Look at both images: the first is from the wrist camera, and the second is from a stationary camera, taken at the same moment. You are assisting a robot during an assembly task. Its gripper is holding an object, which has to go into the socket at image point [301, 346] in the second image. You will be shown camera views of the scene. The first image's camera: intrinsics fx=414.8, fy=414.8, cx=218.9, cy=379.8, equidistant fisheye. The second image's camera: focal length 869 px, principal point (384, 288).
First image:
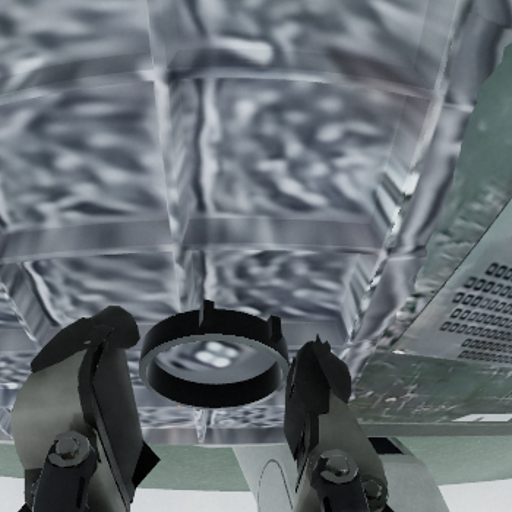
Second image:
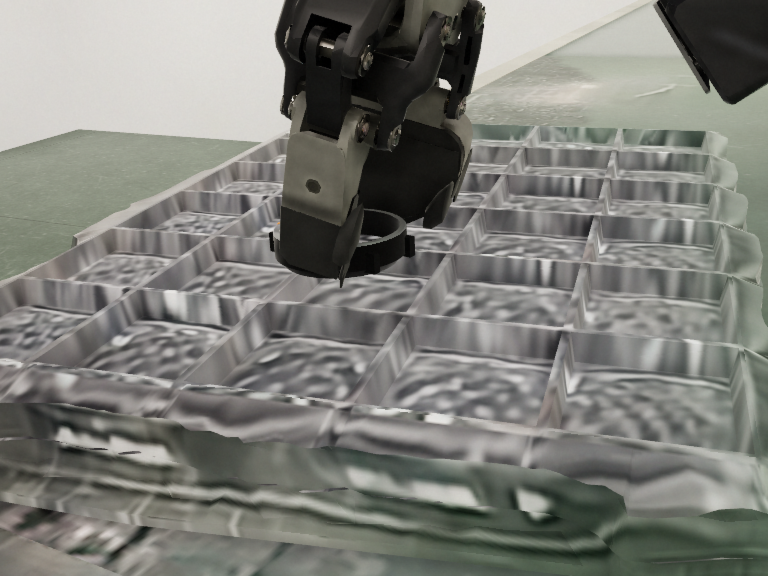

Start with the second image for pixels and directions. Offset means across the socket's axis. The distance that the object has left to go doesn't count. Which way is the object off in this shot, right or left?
It's off to the right.
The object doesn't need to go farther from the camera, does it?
No, it doesn't.
